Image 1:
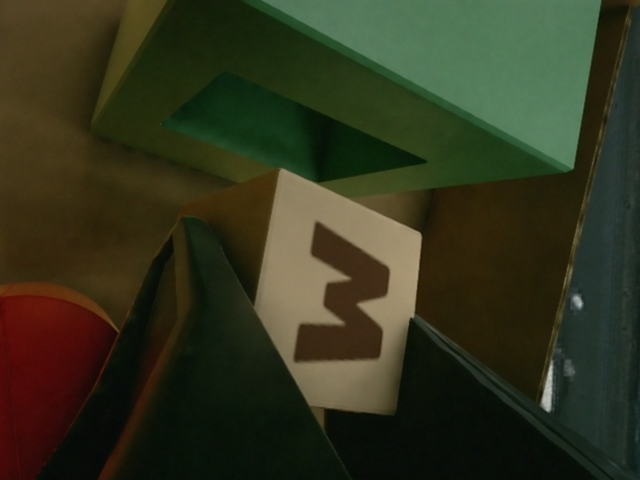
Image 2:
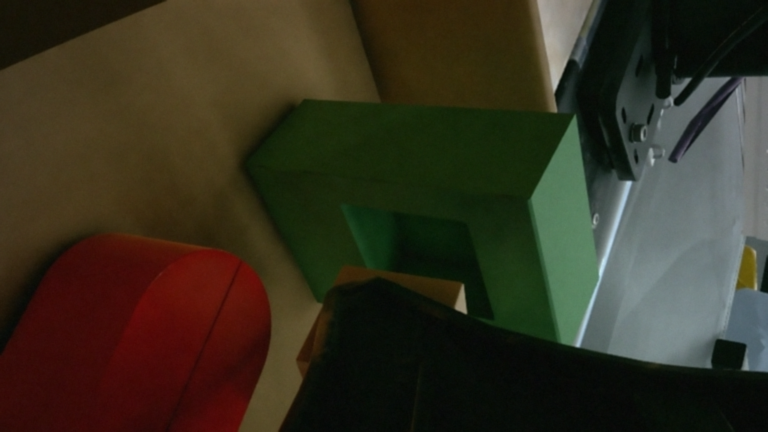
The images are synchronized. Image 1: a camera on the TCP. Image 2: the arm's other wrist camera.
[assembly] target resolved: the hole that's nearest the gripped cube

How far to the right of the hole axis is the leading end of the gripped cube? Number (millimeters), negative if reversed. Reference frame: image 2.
4.7
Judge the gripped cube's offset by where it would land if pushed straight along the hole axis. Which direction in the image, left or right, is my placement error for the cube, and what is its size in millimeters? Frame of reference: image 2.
Right, 4.7 mm
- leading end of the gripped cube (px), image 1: (298, 218)
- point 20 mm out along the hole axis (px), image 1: (257, 253)
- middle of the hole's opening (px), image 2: (418, 262)
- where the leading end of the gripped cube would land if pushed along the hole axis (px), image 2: (430, 276)
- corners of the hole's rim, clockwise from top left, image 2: (339, 203), (466, 222), (495, 321), (379, 295)
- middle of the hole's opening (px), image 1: (284, 142)
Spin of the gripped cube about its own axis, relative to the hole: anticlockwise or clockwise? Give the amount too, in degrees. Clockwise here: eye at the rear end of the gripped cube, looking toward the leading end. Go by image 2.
clockwise, 7.8°
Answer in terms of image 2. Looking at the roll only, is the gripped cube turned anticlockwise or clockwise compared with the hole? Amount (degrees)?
clockwise, 7.8°
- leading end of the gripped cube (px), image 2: (409, 312)
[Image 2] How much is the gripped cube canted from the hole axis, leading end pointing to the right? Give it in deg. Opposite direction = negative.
-7.3
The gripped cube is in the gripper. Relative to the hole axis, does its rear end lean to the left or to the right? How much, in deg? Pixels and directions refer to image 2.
right, 7.3°
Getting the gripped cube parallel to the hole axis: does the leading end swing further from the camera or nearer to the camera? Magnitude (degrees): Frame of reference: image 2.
nearer, 6.4°
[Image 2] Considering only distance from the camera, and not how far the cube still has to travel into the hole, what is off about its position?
It is too far from the camera
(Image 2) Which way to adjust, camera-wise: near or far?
Near.
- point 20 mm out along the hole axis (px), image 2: (382, 321)
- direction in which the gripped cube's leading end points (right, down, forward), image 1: [0.15, -0.95, 0.27]
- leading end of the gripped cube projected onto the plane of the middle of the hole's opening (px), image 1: (314, 149)
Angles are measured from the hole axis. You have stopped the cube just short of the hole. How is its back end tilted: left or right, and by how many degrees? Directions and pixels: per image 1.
Right, 3.0°
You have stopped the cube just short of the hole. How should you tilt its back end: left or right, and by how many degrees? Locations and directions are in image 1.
Left, 3.0°
